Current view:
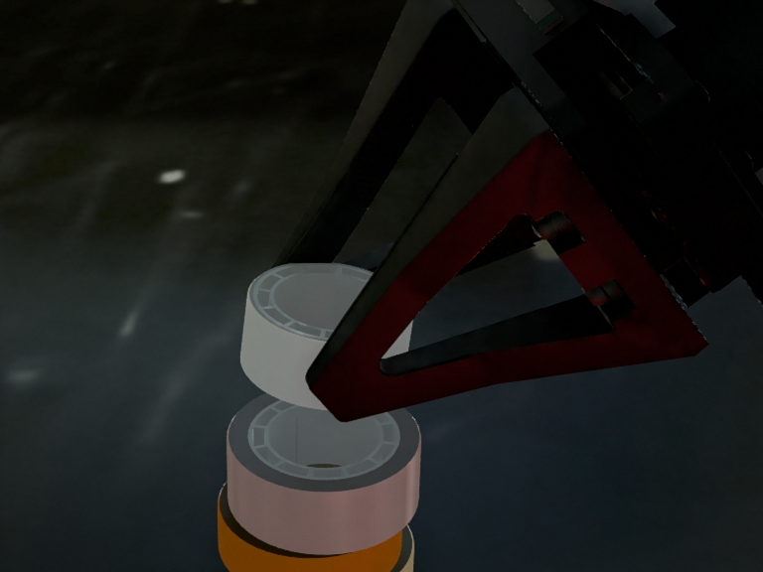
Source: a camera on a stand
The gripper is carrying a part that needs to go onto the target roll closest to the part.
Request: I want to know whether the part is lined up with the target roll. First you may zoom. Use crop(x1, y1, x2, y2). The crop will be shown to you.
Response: crop(140, 260, 450, 570)
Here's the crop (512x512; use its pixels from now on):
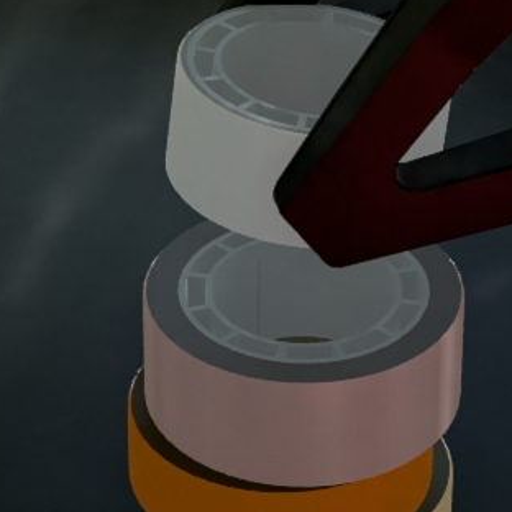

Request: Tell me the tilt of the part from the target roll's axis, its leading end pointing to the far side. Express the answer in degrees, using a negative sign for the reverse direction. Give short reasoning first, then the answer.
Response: If it were straight, the part would be seen about 57° from end-on
It's seen about 59° from end-on
Its top leans 59 - 57 = 2° to the far side, so its leading end points to the near side
Answer: -2

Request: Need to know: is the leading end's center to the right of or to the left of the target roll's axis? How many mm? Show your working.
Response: Leading end at (300, 176), target roll at (303, 288)
Gap along the axis ≈ 16.3 mm
Pushed straight on, it lands at (299, 275)
Its miss has a component of 4.4 px left
Scale that way ≈ 7.29 px/mm
Offset = 4.4 / 7.29 = 0.6 mm
Answer: left, 0.6 mm

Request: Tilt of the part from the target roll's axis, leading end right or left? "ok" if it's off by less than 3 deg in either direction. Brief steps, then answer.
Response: Leading end at (300, 176)
10 mm back along its center line: (309, 112)
If it were straight, that would be at (301, 113)
The difference has a component of 8.0 px right
At about 7.48 px/mm, that's 8.0 / 7.48 = 1.1 mm
Its top leans asin(1.1 / 10) = 6° that way, so its leading end points left
Answer: left

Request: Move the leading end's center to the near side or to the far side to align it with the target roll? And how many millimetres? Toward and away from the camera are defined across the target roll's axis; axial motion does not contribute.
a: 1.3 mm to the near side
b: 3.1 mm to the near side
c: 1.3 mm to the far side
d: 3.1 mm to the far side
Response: b

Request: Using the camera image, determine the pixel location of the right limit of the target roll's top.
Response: (465, 289)

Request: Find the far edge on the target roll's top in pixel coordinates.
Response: (304, 198)

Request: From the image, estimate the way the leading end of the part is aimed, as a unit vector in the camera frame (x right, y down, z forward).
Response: [-0.13, 0.87, 0.47]
